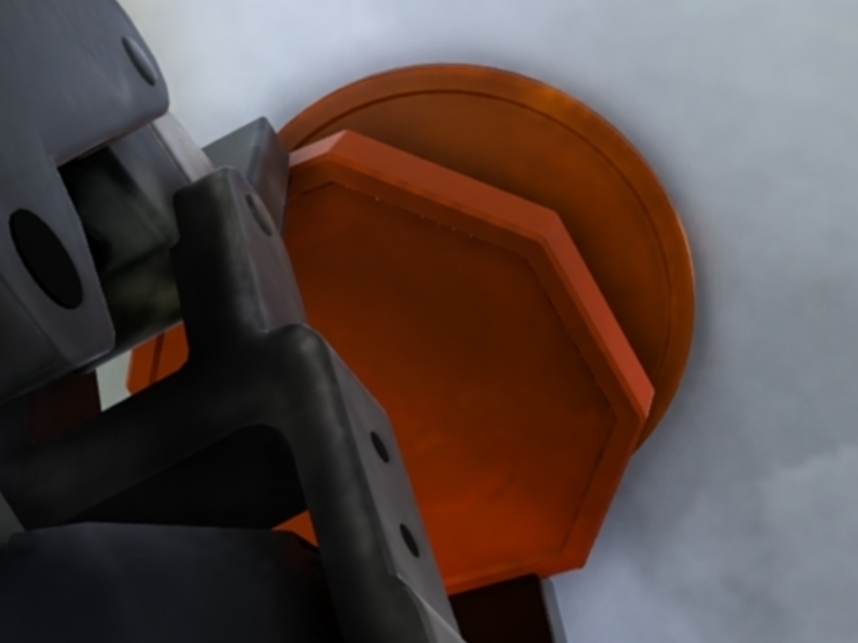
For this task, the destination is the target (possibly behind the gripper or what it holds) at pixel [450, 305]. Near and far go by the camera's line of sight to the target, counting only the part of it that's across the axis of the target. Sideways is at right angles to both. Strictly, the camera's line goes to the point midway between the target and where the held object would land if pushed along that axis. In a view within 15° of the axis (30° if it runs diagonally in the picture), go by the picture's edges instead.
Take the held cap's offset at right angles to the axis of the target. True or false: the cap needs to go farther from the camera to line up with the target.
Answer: False

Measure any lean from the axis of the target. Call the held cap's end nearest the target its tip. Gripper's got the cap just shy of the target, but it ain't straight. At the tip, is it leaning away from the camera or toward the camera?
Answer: Toward

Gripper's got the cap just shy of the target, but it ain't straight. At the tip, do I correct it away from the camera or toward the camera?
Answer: Away

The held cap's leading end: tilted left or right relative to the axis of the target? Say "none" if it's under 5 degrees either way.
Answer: none

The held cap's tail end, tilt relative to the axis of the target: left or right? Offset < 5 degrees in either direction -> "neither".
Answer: neither

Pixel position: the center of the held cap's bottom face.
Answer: (392, 372)

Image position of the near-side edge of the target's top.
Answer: (558, 92)

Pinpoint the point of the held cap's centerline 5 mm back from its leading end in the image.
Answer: (379, 394)

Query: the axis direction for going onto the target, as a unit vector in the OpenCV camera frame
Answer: [0.08, -0.29, 0.95]

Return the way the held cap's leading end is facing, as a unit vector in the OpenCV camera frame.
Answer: [0.20, -0.45, 0.87]

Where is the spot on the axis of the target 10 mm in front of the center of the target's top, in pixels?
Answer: (437, 332)

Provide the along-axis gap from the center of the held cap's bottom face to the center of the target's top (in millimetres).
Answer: 13.3

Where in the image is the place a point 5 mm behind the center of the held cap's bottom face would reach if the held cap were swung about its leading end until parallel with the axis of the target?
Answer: (383, 388)

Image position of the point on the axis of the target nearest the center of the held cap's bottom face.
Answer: (432, 342)

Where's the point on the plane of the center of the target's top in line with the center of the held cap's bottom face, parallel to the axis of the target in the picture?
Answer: (412, 334)

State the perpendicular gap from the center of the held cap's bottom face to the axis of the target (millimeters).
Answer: 7.0
